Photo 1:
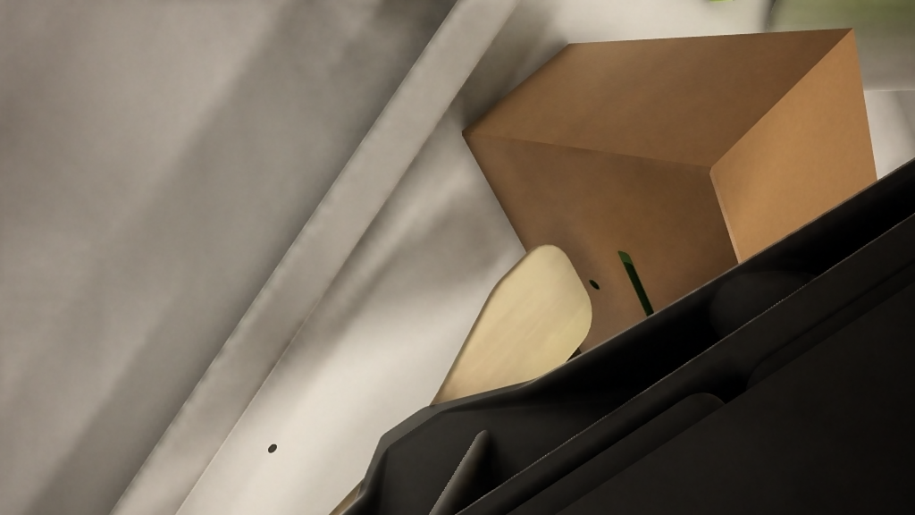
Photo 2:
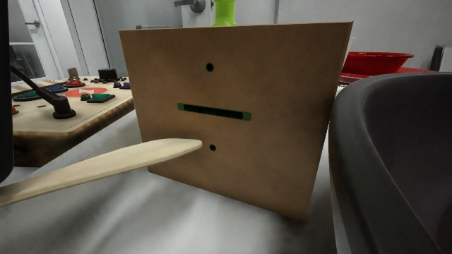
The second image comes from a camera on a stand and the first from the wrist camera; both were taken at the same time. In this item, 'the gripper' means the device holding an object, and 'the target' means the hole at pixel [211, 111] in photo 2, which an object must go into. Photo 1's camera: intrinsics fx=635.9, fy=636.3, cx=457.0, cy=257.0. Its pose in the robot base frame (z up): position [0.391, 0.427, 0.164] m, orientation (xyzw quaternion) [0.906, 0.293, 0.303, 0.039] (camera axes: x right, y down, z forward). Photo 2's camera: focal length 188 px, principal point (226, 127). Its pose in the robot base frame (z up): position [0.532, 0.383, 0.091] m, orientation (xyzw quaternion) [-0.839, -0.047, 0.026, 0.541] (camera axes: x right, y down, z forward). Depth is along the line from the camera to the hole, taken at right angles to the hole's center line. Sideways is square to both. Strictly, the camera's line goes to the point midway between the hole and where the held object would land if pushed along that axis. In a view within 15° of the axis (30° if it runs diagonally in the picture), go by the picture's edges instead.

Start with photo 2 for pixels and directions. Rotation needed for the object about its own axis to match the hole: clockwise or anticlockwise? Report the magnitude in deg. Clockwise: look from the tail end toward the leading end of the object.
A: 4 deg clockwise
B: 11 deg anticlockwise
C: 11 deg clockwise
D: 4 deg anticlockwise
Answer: C
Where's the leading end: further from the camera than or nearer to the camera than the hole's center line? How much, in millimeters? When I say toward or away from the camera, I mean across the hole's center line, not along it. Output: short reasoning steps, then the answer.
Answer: Photo 2: leading end at (185, 140), hole at (211, 111)
Photo 1: leading end at (576, 275), hole at (646, 305)
Let g be the gap along the axis, d the offset away from photo 2's camera, and s the offset downward in photo 2
s ≈ 4.0 mm
In photo 2 it looks 17.5 mm out along the axis: 0.55 g + 0.83 d - 0.04 s = 17.5
In photo 1 it looks 6.3 mm out along the axis: 0.91 g - 0.06 d + 0.41 s = 6.3
Solving: g = 6.3 mm, d = 17.1 mm
=> 17.1 mm further
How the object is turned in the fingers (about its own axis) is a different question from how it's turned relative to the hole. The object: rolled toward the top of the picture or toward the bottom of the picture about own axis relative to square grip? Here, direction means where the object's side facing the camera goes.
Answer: Down
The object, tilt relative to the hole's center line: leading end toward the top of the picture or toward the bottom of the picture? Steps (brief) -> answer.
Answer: Leading end at (185, 140)
50 mm back along its center line: (40, 184)
If it were straight, that would be at (65, 232)
The difference has a component of 53.5 px toward the top of the picture
At about 4.28 px/mm, that's 53.5 / 4.28 = 12.5 mm
Its tail end leans asin(12.5 / 50) = 14° that way, so its leading end points toward the bottom of the picture
=> Down
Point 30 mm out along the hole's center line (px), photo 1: (564, 389)
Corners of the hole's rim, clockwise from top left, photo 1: (622, 260), (632, 264), (668, 346), (659, 342)
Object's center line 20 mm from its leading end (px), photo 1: (530, 325)
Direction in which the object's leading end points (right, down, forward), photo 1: [0.64, -0.58, 0.51]
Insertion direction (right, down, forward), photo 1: [0.72, -0.64, 0.27]
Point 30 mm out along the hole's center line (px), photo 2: (166, 141)
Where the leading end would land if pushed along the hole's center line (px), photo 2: (192, 135)
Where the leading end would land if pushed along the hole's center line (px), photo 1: (592, 259)
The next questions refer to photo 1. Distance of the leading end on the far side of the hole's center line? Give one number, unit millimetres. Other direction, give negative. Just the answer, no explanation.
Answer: 2.7
